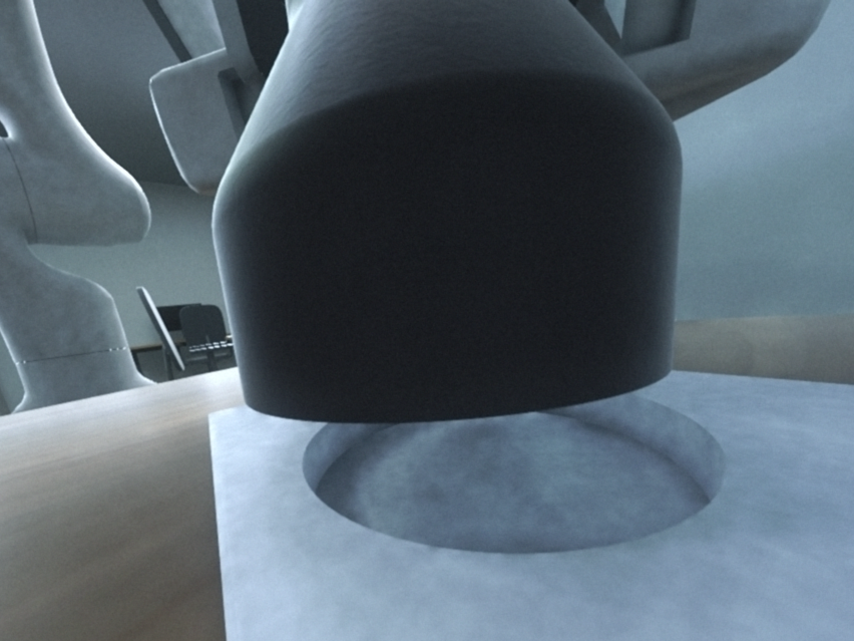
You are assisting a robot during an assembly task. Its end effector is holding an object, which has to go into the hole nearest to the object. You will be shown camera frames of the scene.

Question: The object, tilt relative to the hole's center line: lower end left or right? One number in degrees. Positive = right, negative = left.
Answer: -1

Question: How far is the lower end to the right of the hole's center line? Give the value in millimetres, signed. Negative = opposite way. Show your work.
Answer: Lower end at [437, 368], hole at [478, 422]
Gap along the axis ≈ 13.7 mm
Pushed straight in, it lands at [442, 426]
Its miss has a component of 35.8 px left
Scale that way ≈ 4.38 px/mm
Offset = 35.8 / 4.38 = 8.2 mm
Answer: -8.2

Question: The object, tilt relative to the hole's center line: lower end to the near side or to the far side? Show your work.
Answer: If it were straight, the object would be seen about 78° from end-on
It's seen about 82° from end-on
Its back end leans 82 - 78 = 4° to the far side, so its lower end points to the near side
Answer: near side
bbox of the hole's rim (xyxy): [302, 378, 727, 551]
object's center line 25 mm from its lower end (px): [427, 251]
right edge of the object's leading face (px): [636, 353]
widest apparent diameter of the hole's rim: 425 px
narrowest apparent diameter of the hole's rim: 173 px
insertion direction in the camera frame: [0.13, 0.96, 0.24]
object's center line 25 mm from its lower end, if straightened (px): [425, 250]
